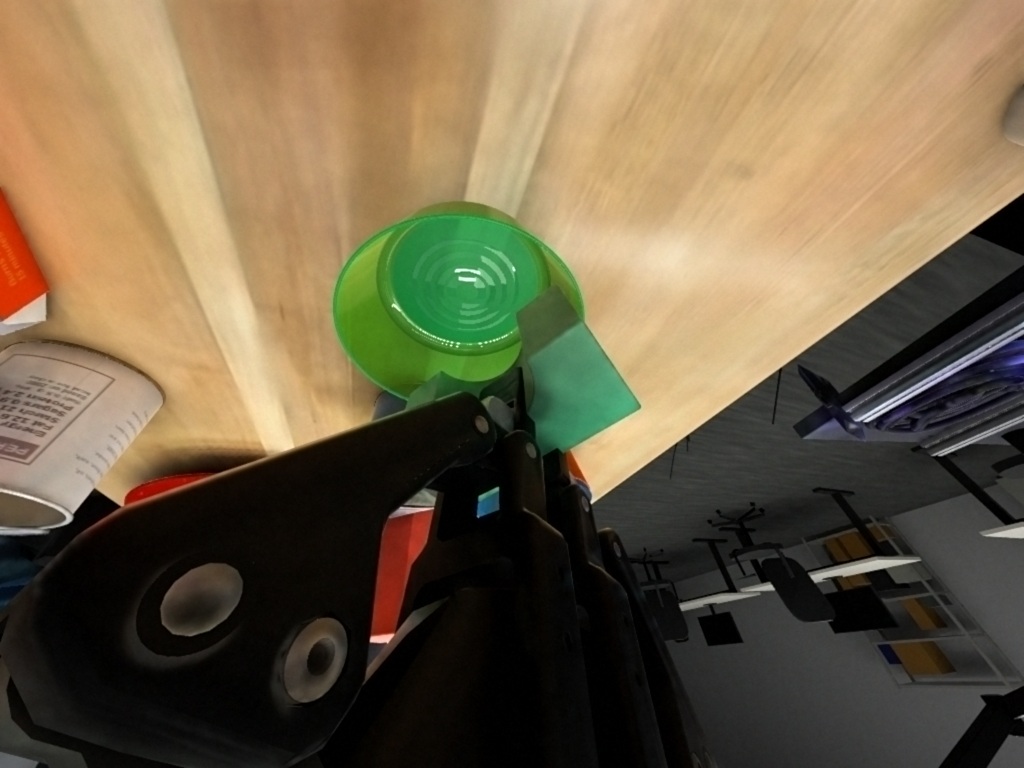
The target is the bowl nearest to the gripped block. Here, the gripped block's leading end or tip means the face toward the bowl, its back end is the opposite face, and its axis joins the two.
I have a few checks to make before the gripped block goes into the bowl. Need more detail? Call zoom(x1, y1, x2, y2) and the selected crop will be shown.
zoom(170, 0, 780, 610)
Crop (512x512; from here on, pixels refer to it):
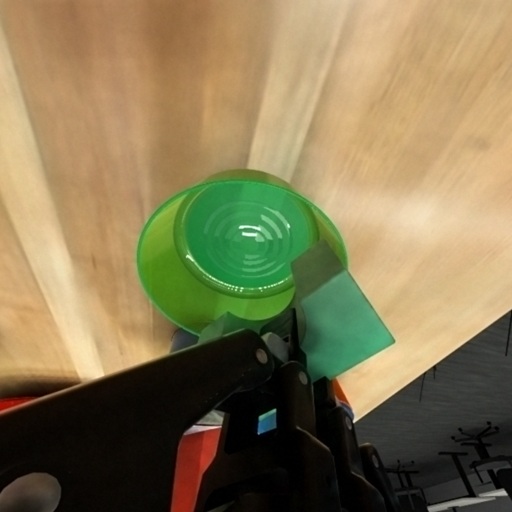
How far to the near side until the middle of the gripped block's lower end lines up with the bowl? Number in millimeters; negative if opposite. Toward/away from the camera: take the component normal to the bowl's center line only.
-10
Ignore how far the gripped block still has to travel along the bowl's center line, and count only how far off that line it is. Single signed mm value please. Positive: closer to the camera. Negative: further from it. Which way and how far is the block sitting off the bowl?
10
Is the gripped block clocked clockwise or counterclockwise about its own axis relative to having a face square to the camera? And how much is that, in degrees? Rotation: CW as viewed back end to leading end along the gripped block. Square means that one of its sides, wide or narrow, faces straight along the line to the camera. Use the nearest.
33.2 degrees counterclockwise
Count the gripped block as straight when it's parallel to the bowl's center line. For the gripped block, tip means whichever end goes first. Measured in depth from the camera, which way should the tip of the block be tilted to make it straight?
Toward the camera
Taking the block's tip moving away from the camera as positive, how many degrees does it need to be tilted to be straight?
-16.5°
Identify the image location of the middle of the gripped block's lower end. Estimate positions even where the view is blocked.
[282, 314]
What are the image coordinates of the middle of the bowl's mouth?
[248, 286]
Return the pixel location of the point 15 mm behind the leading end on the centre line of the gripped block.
[284, 331]
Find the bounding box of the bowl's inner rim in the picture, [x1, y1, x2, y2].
[141, 183, 345, 344]
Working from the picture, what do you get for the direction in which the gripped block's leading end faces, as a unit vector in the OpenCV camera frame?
[-0.07, -0.54, 0.84]
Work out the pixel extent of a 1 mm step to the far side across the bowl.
1.3
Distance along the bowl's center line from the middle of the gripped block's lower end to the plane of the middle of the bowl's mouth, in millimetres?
32 mm
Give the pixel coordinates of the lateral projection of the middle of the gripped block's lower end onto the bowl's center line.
[247, 327]
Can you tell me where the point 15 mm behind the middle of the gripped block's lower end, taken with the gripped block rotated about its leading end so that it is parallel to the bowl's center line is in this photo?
[284, 338]
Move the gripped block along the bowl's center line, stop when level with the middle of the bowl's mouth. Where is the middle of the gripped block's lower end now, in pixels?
[278, 273]
